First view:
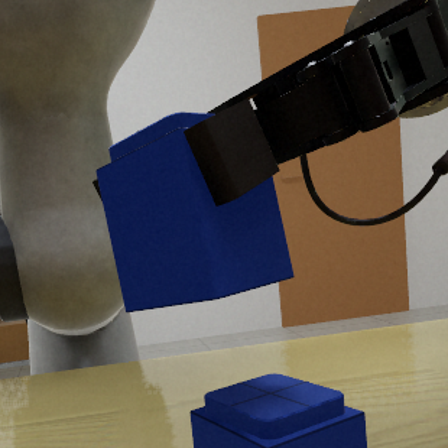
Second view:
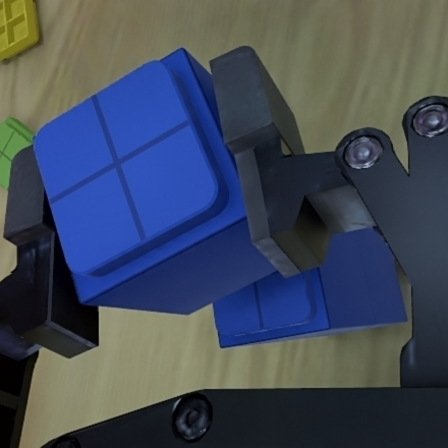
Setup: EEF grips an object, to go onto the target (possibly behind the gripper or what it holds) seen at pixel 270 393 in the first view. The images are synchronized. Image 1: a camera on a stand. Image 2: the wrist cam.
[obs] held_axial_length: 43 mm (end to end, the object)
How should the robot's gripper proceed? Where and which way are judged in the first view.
Swing the object's rear end 6.6° right and 5.6° closer to the camera, pivoting on its leading end. Turn it 14.7° clockwise, as seen from its rear end. Move the object 13.3 mm right. Then push it straight on.
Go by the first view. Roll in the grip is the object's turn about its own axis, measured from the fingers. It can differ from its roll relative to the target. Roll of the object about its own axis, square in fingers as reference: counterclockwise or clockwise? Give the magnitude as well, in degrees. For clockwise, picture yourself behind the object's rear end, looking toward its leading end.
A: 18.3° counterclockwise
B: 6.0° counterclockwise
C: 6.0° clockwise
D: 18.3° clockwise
B
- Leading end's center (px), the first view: (208, 295)
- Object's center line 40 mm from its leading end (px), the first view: (176, 144)
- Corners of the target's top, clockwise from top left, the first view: (198, 393), (274, 370), (350, 392), (266, 422)
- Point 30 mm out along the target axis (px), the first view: (260, 278)
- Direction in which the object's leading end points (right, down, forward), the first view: [0.21, 0.98, 0.01]
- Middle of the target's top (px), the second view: (253, 276)
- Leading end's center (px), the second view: (223, 215)
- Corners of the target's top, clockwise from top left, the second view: (201, 235), (292, 211), (312, 321), (215, 339)
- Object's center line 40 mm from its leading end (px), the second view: (127, 168)
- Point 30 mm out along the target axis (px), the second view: (188, 270)
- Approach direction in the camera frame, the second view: [0.48, 0.20, 0.85]
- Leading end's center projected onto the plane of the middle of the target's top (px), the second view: (276, 228)
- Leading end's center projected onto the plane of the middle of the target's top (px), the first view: (218, 395)
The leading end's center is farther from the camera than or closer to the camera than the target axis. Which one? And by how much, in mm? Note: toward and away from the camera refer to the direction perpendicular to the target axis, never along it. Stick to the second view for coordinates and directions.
Closer, 4.4 mm
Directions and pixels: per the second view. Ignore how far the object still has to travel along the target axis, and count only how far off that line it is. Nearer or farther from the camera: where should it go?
farther
